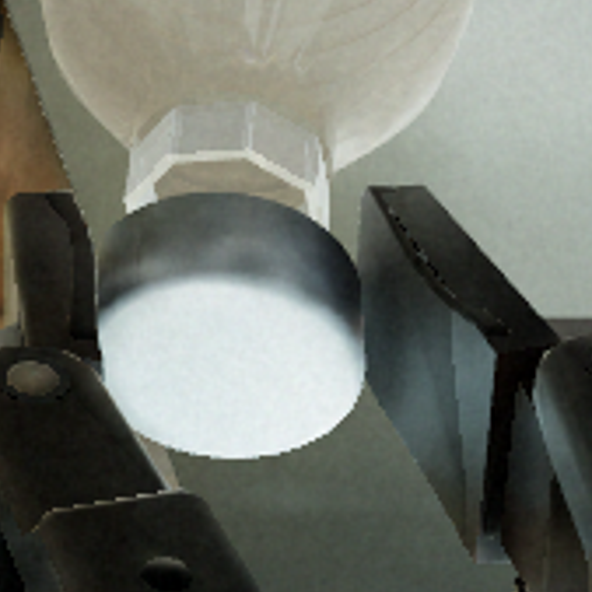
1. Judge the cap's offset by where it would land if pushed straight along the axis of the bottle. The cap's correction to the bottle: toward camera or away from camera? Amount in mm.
Away from camera, 2.9 mm.
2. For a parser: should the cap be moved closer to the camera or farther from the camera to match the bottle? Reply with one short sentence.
It should be moved farther from the camera.
